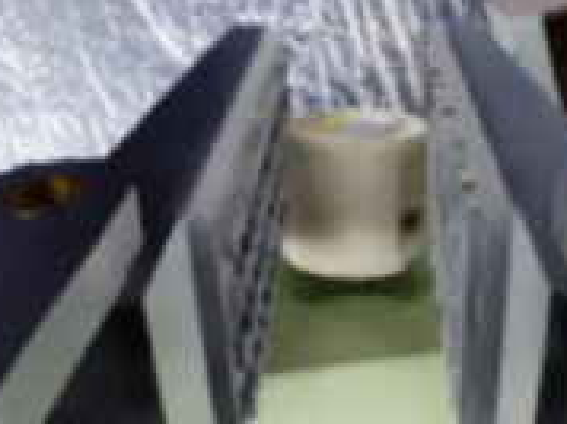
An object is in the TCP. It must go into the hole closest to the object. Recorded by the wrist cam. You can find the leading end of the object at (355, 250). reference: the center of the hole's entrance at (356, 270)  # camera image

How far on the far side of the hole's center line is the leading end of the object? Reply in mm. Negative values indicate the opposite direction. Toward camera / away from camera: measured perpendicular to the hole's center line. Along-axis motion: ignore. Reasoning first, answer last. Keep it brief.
Leading end at (355, 250), hole at (356, 270)
Gap along the axis ≈ 5.5 mm
Pushed straight in, it lands at (356, 289)
Its miss has a component of 18.5 px to the near side
Scale that way ≈ 3.29 px/mm
Offset = 18.5 / 3.29 = 5.6 mm
=> -5.6
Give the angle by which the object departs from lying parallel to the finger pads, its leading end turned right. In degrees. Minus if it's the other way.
-1
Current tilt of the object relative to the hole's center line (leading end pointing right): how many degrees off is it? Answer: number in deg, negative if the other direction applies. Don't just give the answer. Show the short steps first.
Leading end at (355, 250)
10 mm back along its center line: (355, 175)
If it were straight, that would be at (353, 176)
The difference has a component of 2.1 px right
At about 8.09 px/mm, that's 2.1 / 8.09 = 0.3 mm
Its tail end leans asin(0.3 / 10) = 2° that way, so its leading end points left
=> -2
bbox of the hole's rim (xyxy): [272, 237, 441, 310]
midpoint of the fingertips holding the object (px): (355, 113)
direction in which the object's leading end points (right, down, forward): [0.00, 0.96, 0.29]
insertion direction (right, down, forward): [0.03, 0.95, 0.31]
